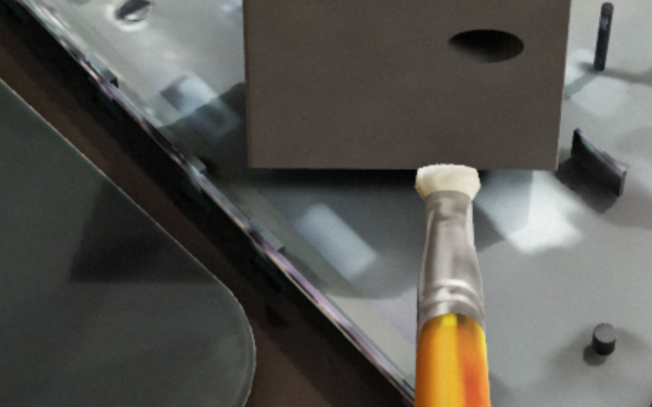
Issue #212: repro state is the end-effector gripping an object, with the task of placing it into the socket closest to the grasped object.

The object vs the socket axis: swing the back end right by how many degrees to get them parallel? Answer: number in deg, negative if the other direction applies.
-0.3
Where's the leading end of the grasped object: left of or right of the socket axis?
left
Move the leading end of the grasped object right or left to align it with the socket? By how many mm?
6.8 mm right
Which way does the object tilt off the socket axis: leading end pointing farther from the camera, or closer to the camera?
farther
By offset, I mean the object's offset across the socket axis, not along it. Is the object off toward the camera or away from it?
away
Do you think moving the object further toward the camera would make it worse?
No
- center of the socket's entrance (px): [485, 46]
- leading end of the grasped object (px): [447, 166]
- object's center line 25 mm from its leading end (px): [449, 257]
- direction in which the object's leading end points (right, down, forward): [-0.08, -0.34, 0.94]
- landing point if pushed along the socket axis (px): [445, 71]
